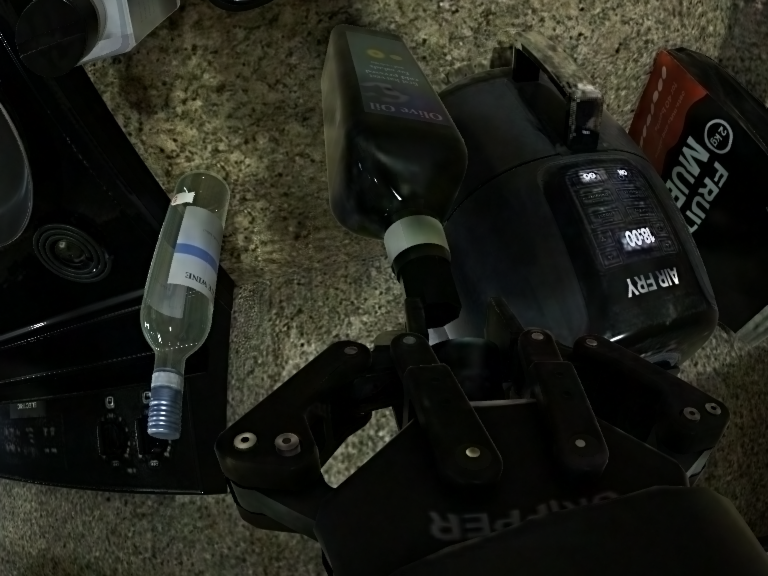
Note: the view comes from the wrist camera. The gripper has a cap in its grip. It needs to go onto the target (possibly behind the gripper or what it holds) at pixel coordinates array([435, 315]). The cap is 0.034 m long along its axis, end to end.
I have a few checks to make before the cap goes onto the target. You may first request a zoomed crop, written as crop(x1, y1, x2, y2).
crop(330, 220, 560, 450)
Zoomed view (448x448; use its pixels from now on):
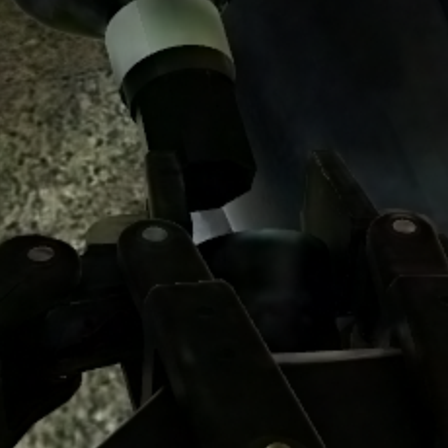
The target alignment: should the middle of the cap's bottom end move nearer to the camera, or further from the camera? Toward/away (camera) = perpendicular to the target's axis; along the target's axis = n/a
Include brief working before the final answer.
Leading end at (253, 261), target at (205, 186)
Gap along the axis ≈ 27.0 mm
Pushed straight on, it lands at (224, 152)
Its miss has a component of 28.1 px nearer to the camera
Scale that way ≈ 2.2 px/mm
Offset = 28.1 / 2.2 = 12.8 mm
Answer: Further
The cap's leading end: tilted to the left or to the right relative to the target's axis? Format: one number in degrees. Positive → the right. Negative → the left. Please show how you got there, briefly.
Leading end at (253, 261)
10 mm back along its center line: (257, 308)
If it were straight, that would be at (265, 306)
The difference has a component of 7.9 px to the left
At about 5.06 px/mm, that's 7.9 / 5.06 = 1.6 mm
Its tail end leans asin(1.6 / 10) = 9° that way, so its leading end points to the right
Answer: 9
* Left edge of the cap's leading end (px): (178, 270)
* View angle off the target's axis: 61 deg
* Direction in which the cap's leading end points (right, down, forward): [0.01, -0.84, 0.55]
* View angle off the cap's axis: 67 deg
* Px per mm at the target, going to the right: 4.2
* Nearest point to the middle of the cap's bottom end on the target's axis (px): (231, 290)
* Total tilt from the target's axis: 9 deg
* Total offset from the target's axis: 14.2 mm
